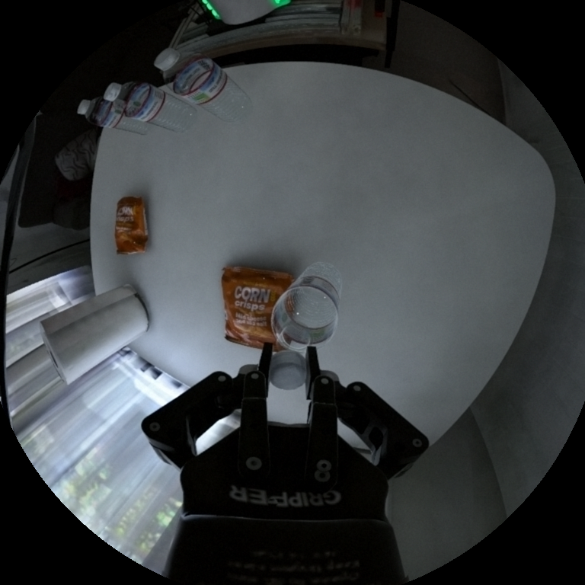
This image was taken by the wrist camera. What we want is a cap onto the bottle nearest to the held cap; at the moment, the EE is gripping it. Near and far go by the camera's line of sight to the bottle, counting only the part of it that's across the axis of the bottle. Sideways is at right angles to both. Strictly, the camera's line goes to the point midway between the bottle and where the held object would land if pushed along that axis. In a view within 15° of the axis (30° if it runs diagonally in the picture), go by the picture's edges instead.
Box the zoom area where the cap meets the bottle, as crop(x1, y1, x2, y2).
crop(250, 280, 350, 380)
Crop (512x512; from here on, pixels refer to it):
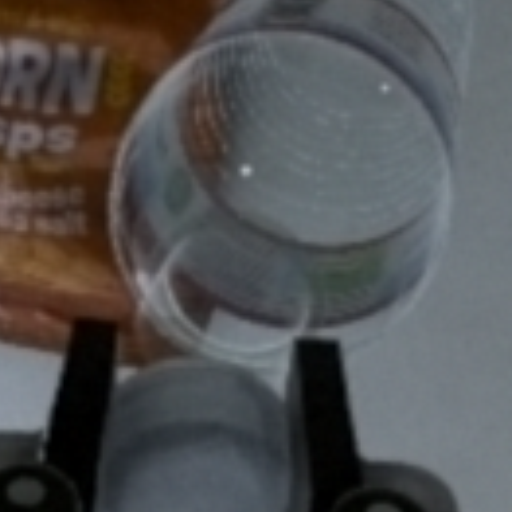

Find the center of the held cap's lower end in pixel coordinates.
(194, 434)

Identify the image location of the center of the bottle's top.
(234, 295)

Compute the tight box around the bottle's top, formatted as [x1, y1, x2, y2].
[146, 213, 325, 372]

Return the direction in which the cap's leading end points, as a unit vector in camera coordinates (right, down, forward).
[-0.02, -0.33, 0.94]

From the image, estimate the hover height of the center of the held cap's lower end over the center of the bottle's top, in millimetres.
23 mm

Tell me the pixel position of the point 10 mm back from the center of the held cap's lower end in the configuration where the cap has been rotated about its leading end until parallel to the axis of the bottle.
(175, 476)

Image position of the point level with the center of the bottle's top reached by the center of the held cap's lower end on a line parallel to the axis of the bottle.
(232, 351)

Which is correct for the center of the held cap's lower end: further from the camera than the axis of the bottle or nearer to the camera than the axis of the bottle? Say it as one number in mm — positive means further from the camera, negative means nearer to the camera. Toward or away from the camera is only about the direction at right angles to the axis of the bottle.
+10

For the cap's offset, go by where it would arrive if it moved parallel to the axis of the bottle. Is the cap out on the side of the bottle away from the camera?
Yes

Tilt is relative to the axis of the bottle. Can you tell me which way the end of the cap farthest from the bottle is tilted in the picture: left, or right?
Right

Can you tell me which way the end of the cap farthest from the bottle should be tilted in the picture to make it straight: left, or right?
Left
